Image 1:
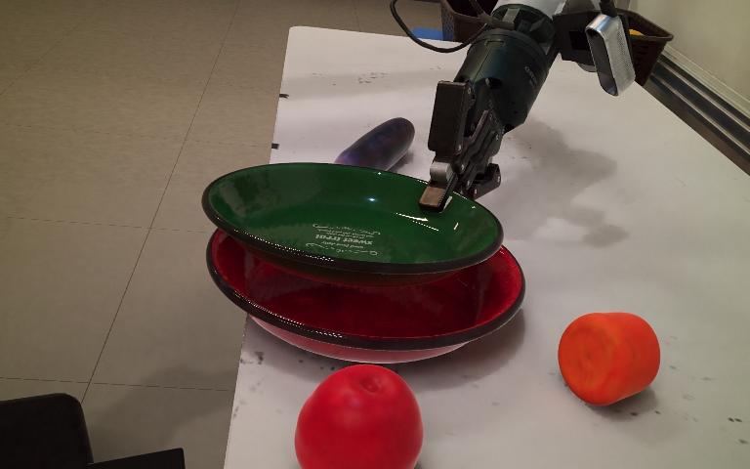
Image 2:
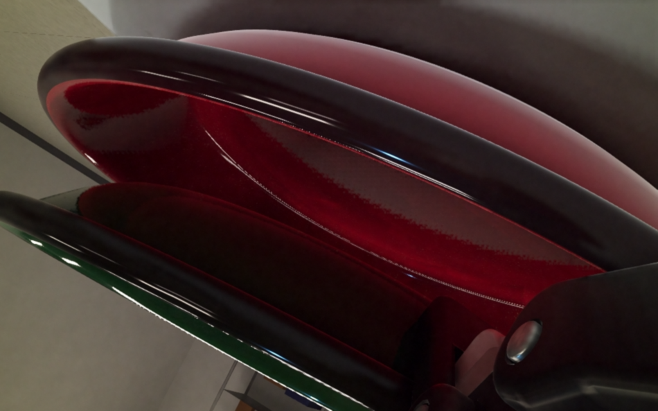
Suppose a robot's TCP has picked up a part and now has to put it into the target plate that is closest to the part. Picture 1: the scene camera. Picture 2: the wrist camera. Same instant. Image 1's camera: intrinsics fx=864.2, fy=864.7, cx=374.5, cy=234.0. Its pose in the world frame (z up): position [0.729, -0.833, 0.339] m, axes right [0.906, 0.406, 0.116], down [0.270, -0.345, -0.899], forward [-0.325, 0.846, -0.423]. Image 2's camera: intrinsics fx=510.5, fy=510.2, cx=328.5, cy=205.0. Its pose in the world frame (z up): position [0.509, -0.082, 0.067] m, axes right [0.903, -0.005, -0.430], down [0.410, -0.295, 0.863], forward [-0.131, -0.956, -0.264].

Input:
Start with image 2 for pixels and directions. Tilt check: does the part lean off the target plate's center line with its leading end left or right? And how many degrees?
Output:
right, 1 deg

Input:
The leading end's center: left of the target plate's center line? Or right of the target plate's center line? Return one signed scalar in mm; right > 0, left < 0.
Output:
-11.3

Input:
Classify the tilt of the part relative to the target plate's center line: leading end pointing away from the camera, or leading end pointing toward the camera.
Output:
away

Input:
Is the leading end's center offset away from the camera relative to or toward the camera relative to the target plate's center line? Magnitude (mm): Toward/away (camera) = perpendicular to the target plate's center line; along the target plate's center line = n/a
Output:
away, 11.6 mm
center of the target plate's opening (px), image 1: (368, 255)
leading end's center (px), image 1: (350, 245)
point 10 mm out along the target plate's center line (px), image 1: (369, 244)
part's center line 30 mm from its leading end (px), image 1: (354, 208)
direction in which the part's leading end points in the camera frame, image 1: [-0.13, 0.93, 0.34]
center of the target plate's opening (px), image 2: (366, 289)
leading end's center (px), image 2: (326, 304)
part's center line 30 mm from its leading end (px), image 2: (289, 378)
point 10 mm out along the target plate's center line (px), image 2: (355, 314)
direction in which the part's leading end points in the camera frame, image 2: [0.45, -0.83, 0.34]
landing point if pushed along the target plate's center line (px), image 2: (337, 280)
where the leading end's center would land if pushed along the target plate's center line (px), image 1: (348, 256)
